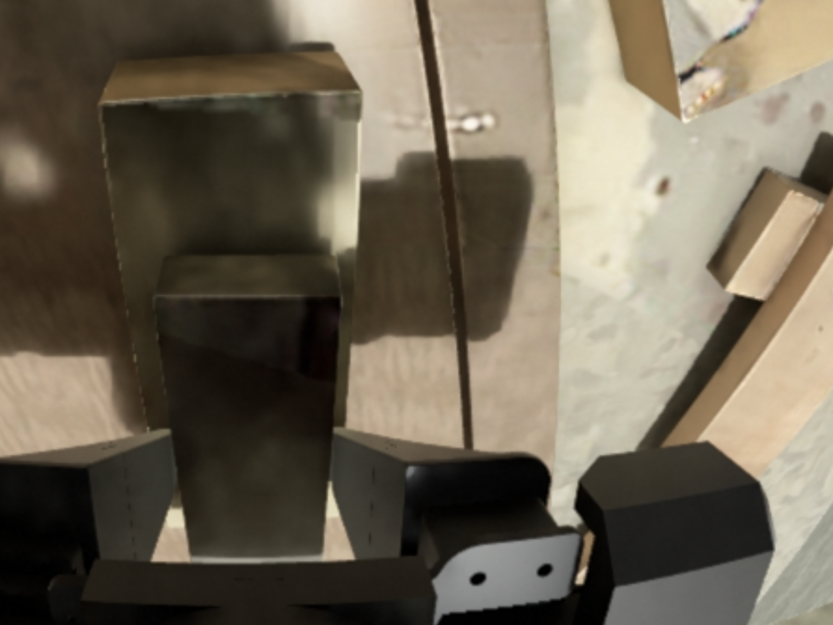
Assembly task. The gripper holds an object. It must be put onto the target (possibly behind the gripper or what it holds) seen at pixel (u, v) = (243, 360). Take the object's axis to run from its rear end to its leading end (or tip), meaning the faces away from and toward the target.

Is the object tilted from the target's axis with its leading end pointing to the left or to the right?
Right
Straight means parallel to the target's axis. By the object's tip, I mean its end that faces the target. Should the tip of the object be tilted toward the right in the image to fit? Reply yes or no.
no
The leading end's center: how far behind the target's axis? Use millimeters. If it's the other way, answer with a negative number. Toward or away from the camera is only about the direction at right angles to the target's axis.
18
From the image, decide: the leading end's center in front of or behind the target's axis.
Behind
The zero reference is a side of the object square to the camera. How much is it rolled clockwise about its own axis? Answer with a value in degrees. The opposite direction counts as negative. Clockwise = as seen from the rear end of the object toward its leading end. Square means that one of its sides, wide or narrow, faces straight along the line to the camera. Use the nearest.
-2
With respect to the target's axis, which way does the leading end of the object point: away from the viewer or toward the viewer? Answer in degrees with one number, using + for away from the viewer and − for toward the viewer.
0
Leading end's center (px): [253, 417]
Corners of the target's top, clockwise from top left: [94, 101], [365, 88], [340, 518], [165, 529]
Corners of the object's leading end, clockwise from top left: [162, 253], [336, 252], [319, 529], [195, 528]
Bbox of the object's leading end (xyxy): [162, 252, 336, 529]
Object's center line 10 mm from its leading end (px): [252, 442]
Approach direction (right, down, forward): [-0.08, -0.50, 0.86]
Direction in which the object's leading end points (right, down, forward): [0.00, -0.51, 0.86]
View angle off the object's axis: 45°
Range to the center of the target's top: 19.4 cm
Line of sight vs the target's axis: 40°
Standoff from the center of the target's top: 4 mm
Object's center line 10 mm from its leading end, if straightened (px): [255, 442]
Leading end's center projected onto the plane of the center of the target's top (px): [252, 408]
